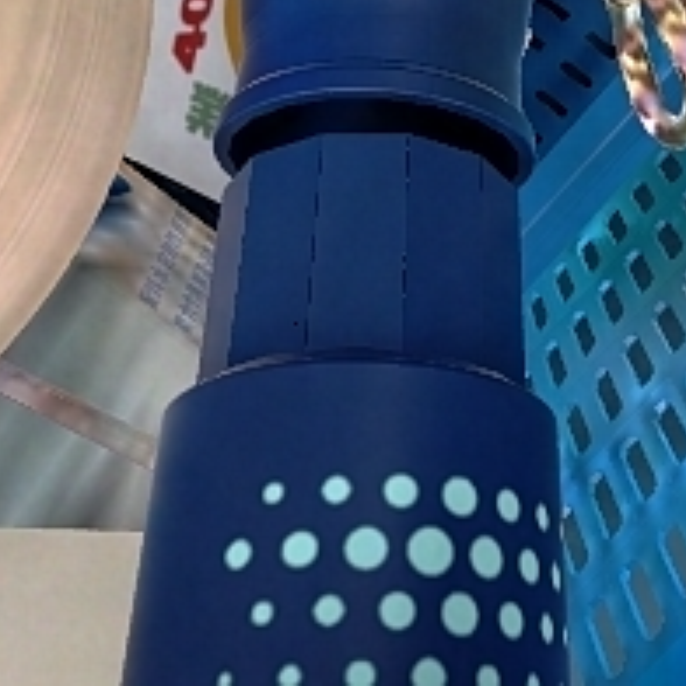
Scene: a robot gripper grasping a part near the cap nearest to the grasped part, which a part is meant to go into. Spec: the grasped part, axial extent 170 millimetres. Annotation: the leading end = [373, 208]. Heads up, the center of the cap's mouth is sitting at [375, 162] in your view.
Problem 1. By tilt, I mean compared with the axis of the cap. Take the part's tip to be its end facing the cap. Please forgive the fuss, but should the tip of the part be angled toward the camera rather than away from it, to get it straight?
Yes
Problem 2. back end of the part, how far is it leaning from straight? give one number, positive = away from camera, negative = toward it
-7.0°
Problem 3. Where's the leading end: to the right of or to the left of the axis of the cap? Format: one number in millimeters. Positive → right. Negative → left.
0.1
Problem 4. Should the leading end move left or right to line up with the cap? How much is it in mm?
left, 0.1 mm
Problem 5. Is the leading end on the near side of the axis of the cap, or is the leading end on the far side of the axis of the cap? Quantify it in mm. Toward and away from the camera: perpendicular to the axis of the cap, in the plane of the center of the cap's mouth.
near side, 5.2 mm
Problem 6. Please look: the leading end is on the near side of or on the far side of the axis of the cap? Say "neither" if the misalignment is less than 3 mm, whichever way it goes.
near side
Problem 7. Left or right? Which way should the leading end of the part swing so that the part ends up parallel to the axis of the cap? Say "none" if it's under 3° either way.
none
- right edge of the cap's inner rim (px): [519, 170]
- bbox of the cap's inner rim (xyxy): [229, 98, 519, 214]
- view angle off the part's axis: 62.1°
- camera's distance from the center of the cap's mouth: 16.9 cm
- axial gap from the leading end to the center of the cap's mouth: 9.1 mm
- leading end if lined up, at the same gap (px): [372, 220]
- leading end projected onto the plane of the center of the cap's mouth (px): [377, 148]
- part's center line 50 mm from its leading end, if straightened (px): [348, 601]
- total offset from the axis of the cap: 5.2 mm
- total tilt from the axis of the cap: 7.1°
